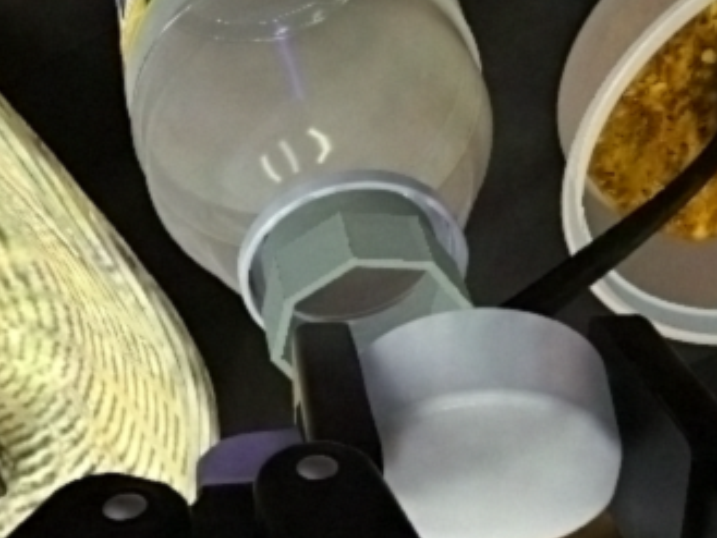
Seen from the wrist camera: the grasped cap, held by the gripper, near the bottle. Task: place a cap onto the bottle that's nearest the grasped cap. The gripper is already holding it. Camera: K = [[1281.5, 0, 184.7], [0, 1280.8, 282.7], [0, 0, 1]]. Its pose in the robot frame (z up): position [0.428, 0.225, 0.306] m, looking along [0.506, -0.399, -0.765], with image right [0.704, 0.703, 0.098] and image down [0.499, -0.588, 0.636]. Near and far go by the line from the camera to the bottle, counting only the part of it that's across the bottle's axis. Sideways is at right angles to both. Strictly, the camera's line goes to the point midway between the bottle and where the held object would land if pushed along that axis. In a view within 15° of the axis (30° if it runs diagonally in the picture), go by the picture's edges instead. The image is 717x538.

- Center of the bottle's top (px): [372, 335]
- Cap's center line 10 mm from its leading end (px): [479, 458]
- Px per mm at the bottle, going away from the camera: 5.2
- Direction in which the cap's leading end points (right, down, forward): [0.06, -0.72, 0.69]
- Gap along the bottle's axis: 15.1 mm
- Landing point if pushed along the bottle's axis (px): [442, 318]

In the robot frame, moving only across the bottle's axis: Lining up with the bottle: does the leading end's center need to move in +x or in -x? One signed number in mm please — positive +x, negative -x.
-5.1

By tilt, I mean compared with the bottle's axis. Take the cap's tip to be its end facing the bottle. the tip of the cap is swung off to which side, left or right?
right

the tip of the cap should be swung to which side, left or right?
left

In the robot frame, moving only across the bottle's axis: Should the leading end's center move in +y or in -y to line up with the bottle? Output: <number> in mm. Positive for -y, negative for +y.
8.3

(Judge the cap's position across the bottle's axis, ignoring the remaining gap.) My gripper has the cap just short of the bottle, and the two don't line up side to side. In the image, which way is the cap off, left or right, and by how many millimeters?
Right, 9.7 mm

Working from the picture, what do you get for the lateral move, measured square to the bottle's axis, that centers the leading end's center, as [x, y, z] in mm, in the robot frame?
[-5.1, -8.3, 0.0]

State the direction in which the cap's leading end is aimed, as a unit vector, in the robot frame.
[0.03, 0.19, -0.98]

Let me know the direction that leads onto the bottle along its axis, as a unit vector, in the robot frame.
[0.00, 0.00, -1.00]

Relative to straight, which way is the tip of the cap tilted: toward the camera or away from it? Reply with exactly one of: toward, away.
toward

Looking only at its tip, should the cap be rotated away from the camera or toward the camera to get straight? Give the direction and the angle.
Away from the camera, 3°
